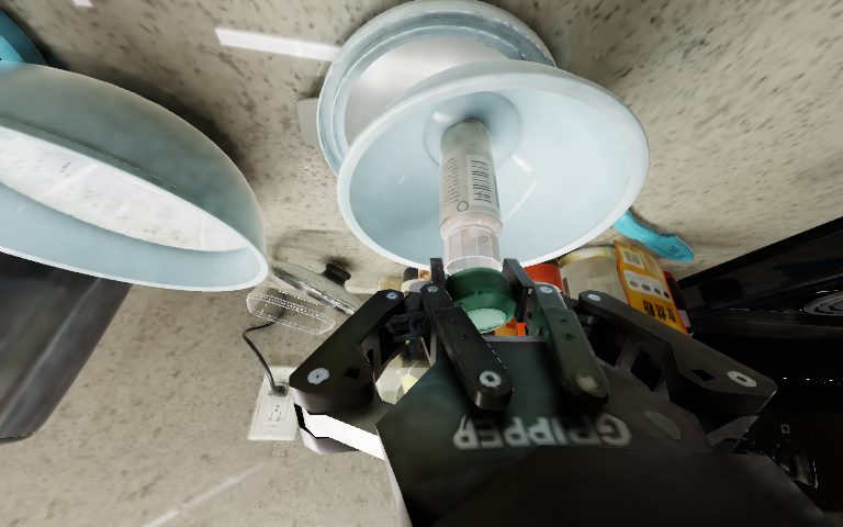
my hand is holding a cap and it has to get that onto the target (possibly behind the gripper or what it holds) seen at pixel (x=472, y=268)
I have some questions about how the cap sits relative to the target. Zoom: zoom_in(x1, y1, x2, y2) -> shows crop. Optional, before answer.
zoom_in(420, 240, 530, 350)
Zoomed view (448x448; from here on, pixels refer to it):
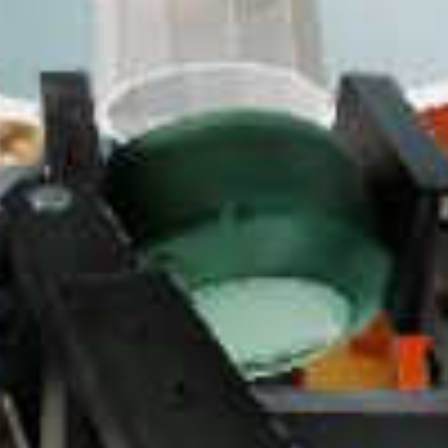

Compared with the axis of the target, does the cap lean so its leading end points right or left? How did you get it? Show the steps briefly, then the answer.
Leading end at (215, 192)
20 mm back along its center line: (243, 313)
If it were straight, that would be at (223, 328)
The difference has a component of 20.5 px right
At about 7.54 px/mm, that's 20.5 / 7.54 = 2.7 mm
Its tail end leans asin(2.7 / 20) = 8° that way, so its leading end points left
So: Left

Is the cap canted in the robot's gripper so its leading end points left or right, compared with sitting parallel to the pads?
Left

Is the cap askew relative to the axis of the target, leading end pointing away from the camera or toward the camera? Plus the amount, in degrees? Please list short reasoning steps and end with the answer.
If it were straight, the cap would be seen about 69° from end-on
It's seen about 55° from end-on
Its tail end leans 69 - 55 = 14° toward the camera, so its leading end points away from the camera
So: Away, 14 degrees

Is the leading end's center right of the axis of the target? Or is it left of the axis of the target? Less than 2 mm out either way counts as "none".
none

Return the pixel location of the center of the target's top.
(212, 114)

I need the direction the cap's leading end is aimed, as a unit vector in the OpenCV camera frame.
[-0.06, -0.75, 0.66]

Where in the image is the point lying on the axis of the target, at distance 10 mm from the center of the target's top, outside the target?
(215, 176)

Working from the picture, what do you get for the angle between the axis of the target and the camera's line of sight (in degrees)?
65 degrees

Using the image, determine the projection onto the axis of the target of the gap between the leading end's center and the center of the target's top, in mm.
12.5 mm

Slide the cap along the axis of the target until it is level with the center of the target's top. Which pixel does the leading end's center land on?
(211, 114)
